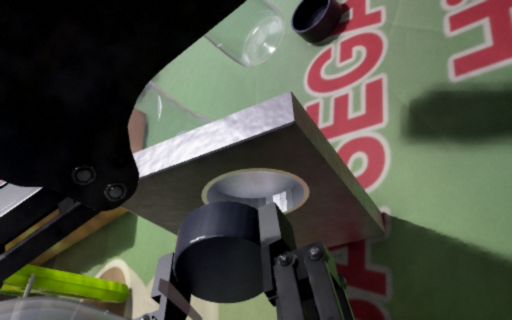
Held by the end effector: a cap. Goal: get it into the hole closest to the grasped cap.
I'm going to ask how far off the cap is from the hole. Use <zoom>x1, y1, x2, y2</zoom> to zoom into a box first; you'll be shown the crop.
<zoom>90, 20, 390, 320</zoom>
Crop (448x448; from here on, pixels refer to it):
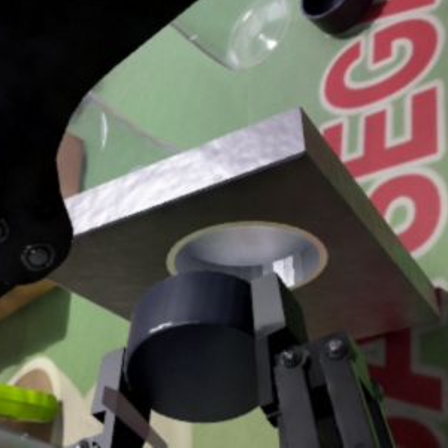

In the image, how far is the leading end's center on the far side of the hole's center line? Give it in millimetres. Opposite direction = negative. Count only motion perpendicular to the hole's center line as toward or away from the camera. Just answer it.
-10.5

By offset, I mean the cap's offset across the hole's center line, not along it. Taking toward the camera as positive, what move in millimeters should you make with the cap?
-10.5 mm

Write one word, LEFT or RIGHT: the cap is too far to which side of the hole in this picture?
LEFT

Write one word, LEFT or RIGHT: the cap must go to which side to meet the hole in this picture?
RIGHT

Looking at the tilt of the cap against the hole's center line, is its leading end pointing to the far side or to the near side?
far side

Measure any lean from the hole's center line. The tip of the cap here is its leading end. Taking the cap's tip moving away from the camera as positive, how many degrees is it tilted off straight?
22°
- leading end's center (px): [204, 325]
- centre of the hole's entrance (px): [247, 263]
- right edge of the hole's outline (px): [319, 261]
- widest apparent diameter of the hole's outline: 146 px
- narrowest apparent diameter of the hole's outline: 69 px
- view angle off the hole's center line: 62°
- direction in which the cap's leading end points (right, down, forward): [-0.02, -0.57, 0.82]
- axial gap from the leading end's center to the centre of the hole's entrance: 24.7 mm
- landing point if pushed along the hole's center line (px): [204, 248]
